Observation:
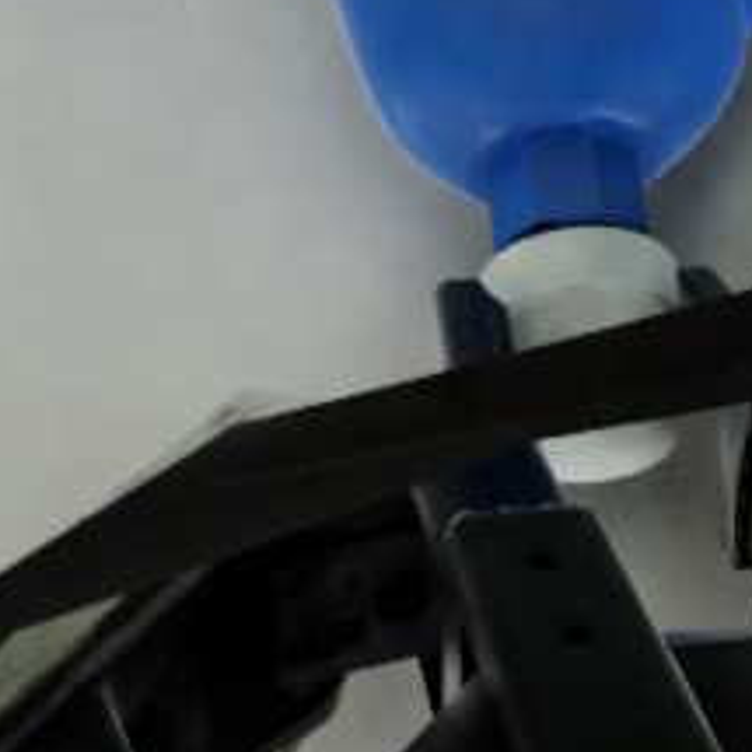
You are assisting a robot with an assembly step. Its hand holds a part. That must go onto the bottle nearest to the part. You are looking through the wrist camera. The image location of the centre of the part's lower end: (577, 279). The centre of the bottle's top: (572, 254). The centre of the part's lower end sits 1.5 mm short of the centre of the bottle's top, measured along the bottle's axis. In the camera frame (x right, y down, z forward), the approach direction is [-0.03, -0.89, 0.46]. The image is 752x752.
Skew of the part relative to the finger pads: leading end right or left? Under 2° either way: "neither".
neither
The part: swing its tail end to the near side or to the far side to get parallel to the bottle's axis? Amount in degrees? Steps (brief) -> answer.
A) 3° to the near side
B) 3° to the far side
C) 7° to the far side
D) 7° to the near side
If it were straight, the part would be seen about 63° from end-on
It's seen about 60° from end-on
Its tail end leans 63 - 60 = 3° to the near side, so its leading end points to the far side
So: B
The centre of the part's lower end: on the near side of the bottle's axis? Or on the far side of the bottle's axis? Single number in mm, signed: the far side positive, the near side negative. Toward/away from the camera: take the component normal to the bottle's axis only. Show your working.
Leading end at (577, 279), bottle at (572, 254)
Gap along the axis ≈ 1.5 mm
Pushed straight on, it lands at (575, 268)
Its miss has a component of 14.9 px to the far side
Scale that way ≈ 3.75 px/mm
Offset = 14.9 / 3.75 = 4.0 mm
So: 4.0
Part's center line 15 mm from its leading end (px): (591, 387)
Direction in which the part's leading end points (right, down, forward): [-0.03, -0.86, 0.51]
